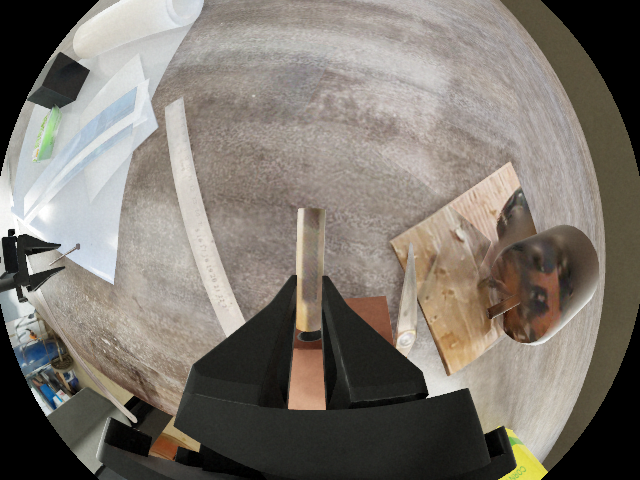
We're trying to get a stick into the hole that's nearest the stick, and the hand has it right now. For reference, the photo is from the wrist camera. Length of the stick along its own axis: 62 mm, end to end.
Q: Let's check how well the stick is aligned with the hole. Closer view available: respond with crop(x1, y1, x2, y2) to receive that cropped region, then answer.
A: crop(210, 200, 380, 370)
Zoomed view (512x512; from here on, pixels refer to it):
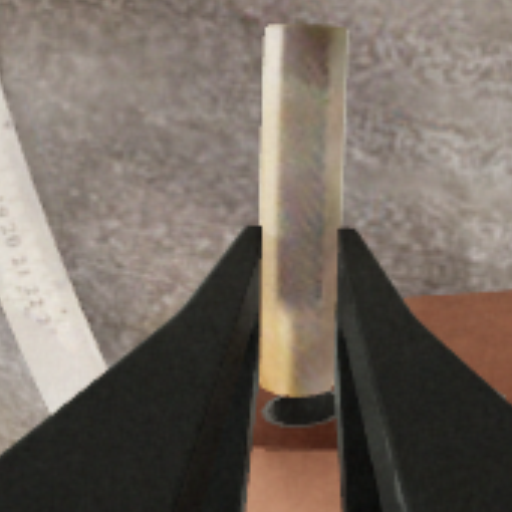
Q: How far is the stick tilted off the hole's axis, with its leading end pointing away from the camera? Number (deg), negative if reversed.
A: -1
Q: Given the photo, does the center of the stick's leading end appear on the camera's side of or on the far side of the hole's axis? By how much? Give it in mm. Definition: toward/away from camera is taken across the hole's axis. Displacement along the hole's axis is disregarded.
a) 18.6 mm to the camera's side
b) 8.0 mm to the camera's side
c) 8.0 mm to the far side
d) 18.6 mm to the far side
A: b
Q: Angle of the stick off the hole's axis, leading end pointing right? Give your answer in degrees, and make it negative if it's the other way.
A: -8
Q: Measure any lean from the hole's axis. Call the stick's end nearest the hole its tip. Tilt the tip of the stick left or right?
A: Right
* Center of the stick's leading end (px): (296, 380)
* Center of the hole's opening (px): (305, 407)
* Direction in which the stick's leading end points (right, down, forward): [-0.03, 1.00, 0.04]
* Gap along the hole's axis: 9.8 mm
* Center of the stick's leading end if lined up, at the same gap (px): (298, 362)
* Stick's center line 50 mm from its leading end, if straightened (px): (259, 102)
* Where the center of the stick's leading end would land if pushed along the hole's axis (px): (303, 427)
